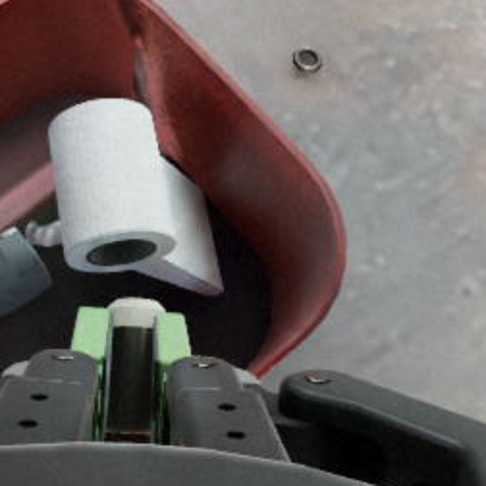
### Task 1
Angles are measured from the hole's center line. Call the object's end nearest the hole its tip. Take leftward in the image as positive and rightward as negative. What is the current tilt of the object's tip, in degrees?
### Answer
-12°
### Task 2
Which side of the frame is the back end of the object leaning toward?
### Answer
Left
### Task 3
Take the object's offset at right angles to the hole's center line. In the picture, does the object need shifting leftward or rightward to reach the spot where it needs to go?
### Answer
It needs shifting leftward.
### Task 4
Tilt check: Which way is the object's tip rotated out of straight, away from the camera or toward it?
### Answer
The tip is rotated 5° toward the camera.
